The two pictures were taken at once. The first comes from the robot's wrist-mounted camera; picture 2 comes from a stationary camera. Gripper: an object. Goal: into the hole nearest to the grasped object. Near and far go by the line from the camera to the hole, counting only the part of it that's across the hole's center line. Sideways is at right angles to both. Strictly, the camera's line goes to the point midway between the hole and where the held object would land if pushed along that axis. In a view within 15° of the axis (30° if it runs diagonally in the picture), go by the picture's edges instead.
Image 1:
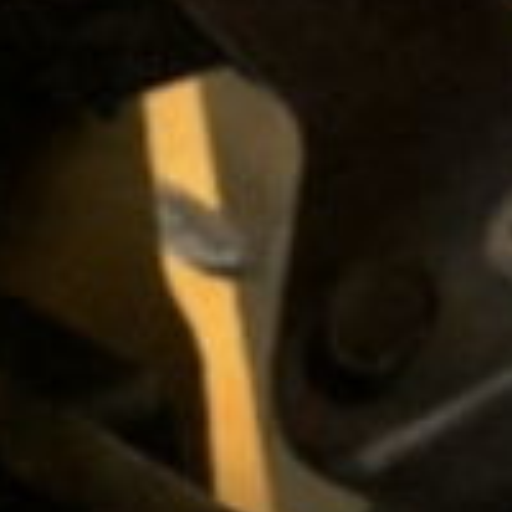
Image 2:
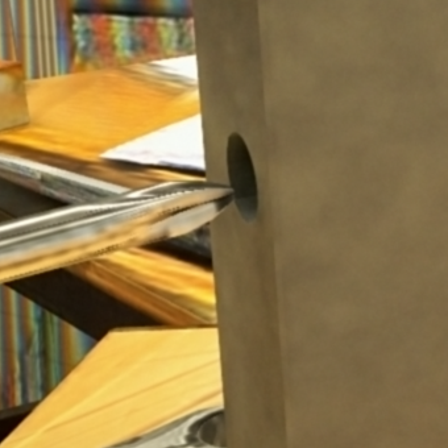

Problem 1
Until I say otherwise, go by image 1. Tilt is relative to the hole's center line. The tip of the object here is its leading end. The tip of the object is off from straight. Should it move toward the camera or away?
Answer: away

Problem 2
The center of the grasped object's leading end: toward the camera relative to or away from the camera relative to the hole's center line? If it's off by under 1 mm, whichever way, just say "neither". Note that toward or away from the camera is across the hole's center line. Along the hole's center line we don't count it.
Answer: Away

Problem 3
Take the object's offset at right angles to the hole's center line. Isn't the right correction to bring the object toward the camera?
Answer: Yes

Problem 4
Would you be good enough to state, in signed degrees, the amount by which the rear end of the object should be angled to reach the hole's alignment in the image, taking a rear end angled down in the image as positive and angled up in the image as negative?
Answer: +2.5°

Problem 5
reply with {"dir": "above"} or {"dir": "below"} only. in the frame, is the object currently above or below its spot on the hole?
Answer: {"dir": "below"}

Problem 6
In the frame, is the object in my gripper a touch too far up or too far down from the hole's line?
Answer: down
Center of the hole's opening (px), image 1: (305, 257)
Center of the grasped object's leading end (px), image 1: (255, 271)
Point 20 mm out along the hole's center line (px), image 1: (181, 184)
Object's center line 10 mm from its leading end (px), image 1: (191, 231)
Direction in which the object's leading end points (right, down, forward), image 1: [0.61, 0.43, 0.66]
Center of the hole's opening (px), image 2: (241, 178)
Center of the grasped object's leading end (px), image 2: (232, 192)
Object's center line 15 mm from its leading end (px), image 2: (91, 229)
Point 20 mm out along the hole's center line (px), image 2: (55, 213)
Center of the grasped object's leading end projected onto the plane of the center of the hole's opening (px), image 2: (256, 188)
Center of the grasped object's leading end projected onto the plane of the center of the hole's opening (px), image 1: (270, 280)

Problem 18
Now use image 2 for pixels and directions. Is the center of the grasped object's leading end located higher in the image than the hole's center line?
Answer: No

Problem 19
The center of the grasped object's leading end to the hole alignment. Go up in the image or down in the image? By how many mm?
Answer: 1.3 mm up
